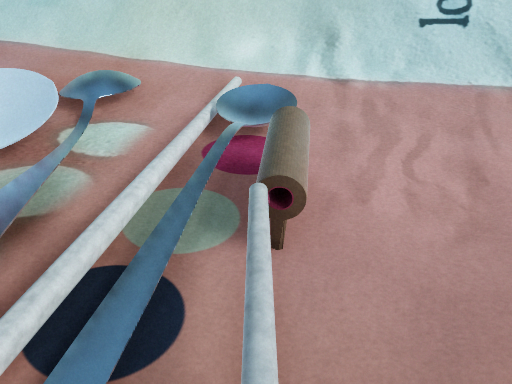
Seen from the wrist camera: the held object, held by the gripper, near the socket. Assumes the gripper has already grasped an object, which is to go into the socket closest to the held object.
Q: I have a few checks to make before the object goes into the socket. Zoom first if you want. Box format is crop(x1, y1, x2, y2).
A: crop(160, 140, 300, 280)
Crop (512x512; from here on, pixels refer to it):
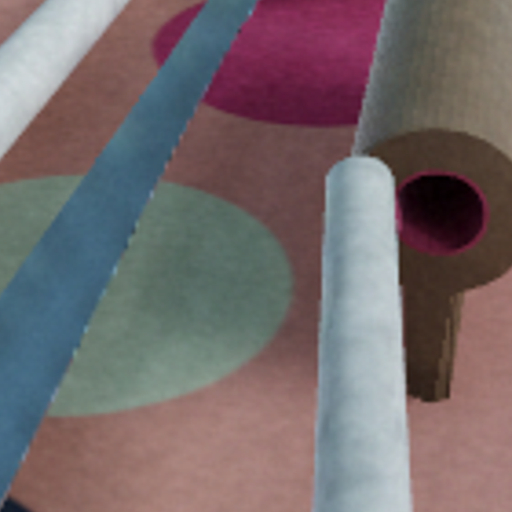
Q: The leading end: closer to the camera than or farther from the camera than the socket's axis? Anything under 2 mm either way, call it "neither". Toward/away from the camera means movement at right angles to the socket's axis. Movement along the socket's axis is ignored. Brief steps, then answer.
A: Leading end at [359, 176], socket at [438, 213]
Gap along the axis ≈ 4.2 mm
Pushed straight in, it lands at [366, 146]
Its miss has a component of 53.6 px closer to the camera
Scale that way ≈ 12.0 px/mm
Offset = 53.6 / 12.0 = 4.5 mm
Final answer: closer
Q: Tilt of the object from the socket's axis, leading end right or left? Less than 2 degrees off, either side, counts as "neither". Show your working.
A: Leading end at [359, 176]
30 mm back along its center line: [361, 475]
If it were straight, that would be at [300, 454]
The difference has a component of 63.9 px right
At about 18.24 px/mm, that's 63.9 / 18.24 = 3.5 mm
Its tail end leans asin(3.5 / 30) = 7° that way, so its leading end points left
Final answer: left
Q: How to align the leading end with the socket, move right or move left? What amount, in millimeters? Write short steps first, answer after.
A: Leading end at [359, 176], socket at [438, 213]
Gap along the axis ≈ 4.2 mm
Pushed straight in, it lands at [366, 146]
Its miss has a component of 82.9 px left
Scale that way ≈ 13.99 px/mm
Offset = 82.9 / 13.99 = 5.9 mm
Final answer: right, 5.9 mm
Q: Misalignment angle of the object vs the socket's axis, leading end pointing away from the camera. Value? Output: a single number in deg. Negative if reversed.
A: -2
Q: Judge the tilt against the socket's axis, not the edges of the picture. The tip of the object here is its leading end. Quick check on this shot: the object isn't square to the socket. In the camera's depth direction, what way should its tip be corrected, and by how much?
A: Away from the camera, 2°
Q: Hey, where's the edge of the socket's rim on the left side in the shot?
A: [393, 205]
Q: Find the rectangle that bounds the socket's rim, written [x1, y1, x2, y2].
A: [393, 174, 484, 251]
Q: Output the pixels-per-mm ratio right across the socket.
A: 13.9
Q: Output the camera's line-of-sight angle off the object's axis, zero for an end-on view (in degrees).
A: 33 degrees
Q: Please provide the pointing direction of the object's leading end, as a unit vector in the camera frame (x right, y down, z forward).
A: [0.00, -0.55, 0.83]
